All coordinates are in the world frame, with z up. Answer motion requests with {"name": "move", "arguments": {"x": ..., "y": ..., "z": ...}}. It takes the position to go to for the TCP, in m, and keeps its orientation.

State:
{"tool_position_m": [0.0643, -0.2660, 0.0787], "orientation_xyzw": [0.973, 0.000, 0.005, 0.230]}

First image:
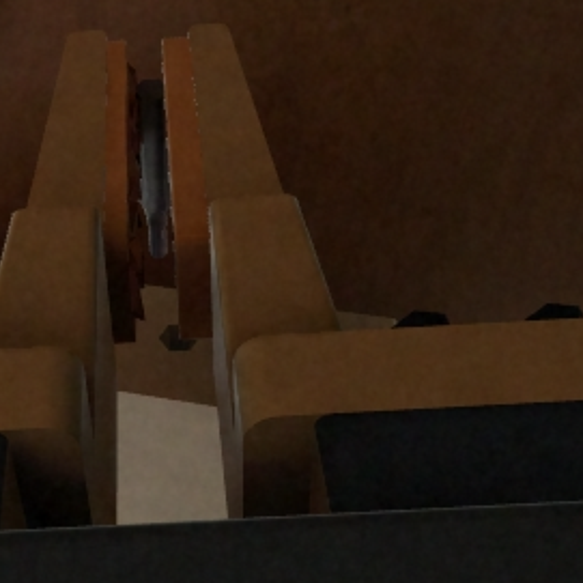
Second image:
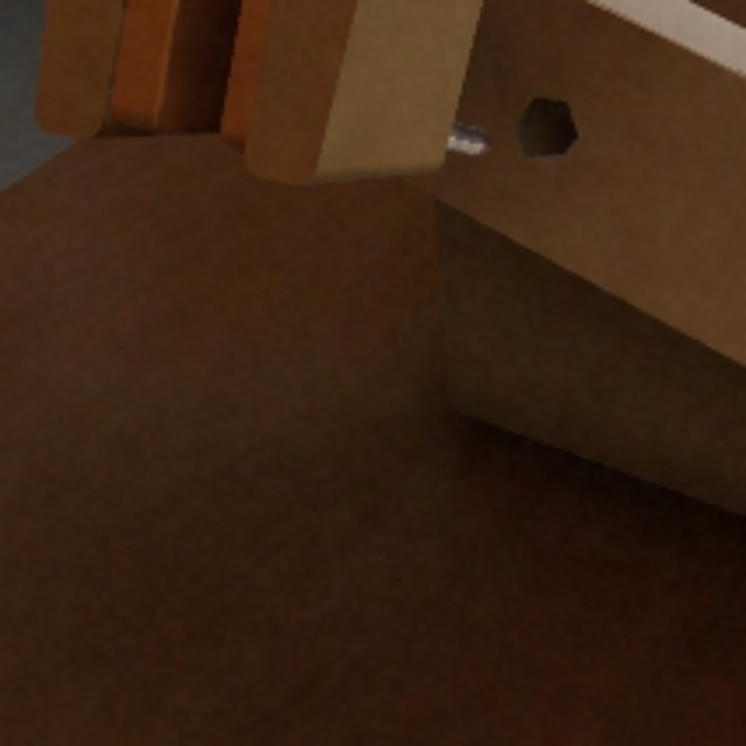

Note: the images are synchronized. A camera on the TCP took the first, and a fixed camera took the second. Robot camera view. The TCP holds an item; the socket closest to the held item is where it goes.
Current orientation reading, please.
[0.973, 0.000, 0.005, 0.230]

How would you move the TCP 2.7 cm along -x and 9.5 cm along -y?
{"name": "move", "arguments": {"x": 0.0373, "y": -0.3610, "z": 0.0787}}
